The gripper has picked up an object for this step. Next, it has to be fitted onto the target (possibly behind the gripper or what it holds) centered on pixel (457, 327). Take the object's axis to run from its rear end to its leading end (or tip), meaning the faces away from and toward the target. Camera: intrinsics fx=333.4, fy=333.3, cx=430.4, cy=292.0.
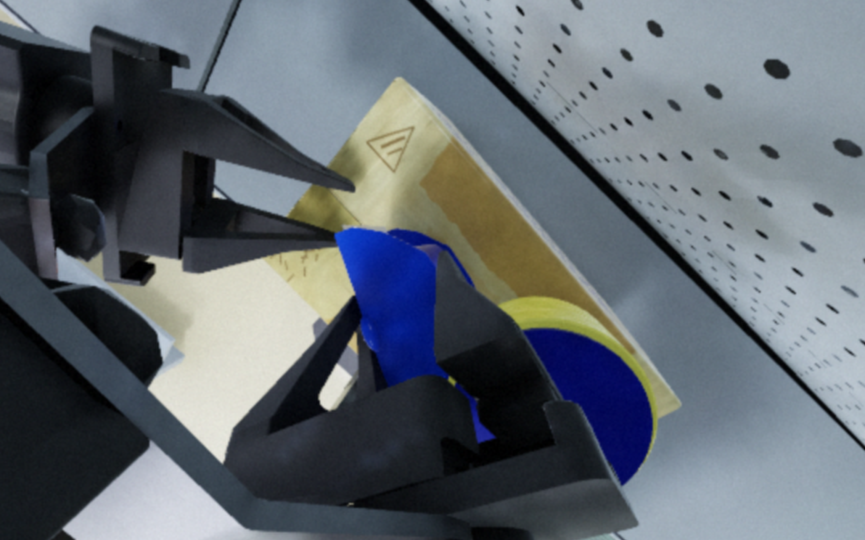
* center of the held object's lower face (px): [455, 341]
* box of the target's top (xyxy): [256, 76, 682, 495]
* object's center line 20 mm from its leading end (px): [449, 352]
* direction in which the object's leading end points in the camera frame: [0.22, -0.18, 0.96]
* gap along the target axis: 0.0177 m
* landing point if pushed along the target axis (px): [459, 328]
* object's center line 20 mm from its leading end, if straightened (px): [450, 358]
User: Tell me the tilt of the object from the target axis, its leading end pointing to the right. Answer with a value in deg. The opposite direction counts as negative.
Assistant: 4
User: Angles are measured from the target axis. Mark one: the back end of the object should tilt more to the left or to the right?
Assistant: right
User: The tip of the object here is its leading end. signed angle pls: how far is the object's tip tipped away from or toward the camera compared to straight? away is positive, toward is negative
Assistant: +9°
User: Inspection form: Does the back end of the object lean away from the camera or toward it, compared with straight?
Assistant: The back end leans 9° toward the camera.
